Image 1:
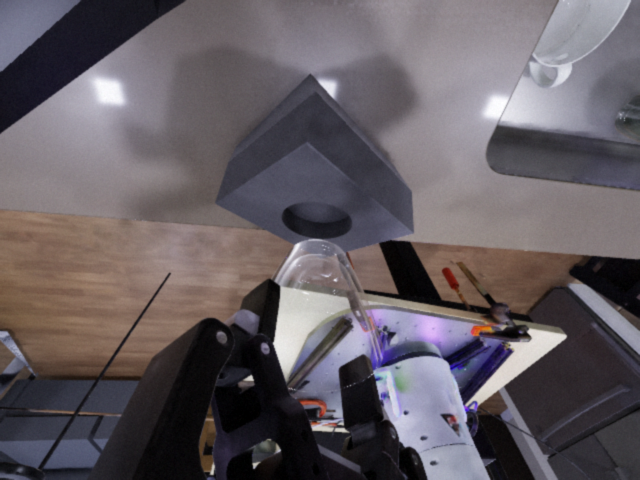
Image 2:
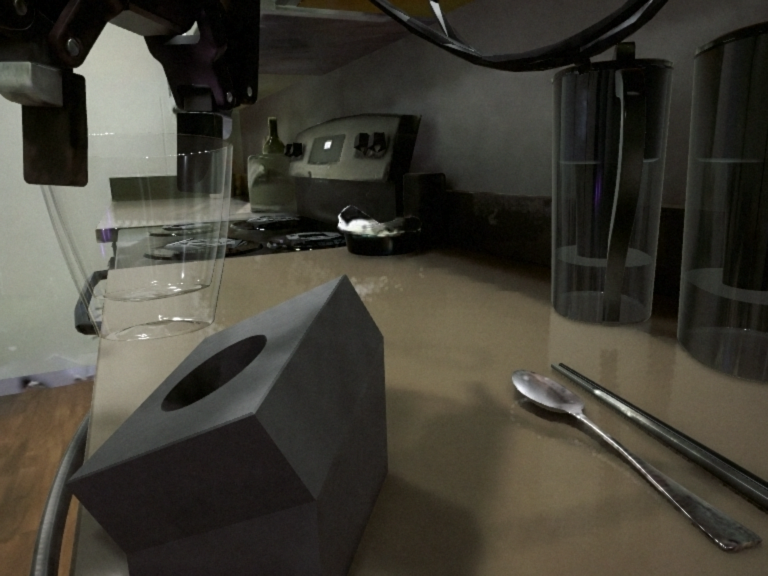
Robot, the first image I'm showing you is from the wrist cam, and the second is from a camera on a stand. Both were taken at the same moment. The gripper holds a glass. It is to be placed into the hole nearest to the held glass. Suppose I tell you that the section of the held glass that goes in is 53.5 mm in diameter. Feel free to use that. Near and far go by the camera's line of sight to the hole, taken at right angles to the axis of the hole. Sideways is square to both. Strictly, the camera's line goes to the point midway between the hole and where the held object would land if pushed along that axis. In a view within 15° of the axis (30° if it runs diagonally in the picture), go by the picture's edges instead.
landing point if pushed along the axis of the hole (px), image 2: (198, 384)

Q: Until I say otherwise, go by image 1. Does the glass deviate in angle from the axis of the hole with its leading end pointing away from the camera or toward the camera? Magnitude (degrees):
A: 27° away
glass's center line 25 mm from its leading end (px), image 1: (315, 287)
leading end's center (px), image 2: (158, 330)
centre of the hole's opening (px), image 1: (316, 222)
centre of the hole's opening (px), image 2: (214, 370)
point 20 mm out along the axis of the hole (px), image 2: (189, 335)

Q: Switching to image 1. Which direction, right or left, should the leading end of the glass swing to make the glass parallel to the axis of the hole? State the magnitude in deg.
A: 3° right

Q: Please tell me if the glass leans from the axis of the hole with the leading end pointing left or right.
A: left
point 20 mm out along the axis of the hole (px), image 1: (313, 245)

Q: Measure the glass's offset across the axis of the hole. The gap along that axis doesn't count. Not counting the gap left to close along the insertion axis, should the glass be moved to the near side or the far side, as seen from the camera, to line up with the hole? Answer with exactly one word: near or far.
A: near

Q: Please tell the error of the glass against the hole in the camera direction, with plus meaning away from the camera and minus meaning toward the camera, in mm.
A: +9.2 mm
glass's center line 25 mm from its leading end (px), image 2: (151, 272)

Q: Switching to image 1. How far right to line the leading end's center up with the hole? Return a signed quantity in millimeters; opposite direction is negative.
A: -3.1

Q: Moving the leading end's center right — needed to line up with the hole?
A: no
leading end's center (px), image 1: (315, 263)
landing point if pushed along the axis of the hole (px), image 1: (320, 228)

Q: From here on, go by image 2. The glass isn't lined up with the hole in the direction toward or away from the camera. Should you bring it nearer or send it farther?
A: Farther

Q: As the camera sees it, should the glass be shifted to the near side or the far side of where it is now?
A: the far side

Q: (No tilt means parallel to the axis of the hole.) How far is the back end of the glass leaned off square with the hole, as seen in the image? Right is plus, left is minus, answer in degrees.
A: 27°

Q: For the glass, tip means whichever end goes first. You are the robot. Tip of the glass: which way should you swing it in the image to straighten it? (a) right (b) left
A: a
